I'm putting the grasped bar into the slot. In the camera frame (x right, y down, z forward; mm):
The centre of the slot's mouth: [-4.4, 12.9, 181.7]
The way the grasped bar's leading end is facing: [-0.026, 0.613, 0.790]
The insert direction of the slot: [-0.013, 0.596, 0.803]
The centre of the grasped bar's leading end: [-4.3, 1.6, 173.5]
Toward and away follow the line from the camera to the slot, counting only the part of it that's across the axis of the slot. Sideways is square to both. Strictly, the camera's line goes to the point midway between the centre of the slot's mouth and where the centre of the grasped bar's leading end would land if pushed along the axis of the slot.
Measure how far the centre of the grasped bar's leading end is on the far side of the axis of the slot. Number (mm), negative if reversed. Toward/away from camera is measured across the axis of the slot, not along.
4.2
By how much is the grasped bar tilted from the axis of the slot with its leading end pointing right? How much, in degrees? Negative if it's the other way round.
-1
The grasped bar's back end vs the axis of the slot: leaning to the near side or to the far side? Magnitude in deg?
far side, 1°
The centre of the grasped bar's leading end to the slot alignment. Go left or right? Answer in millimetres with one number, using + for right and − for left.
0.0
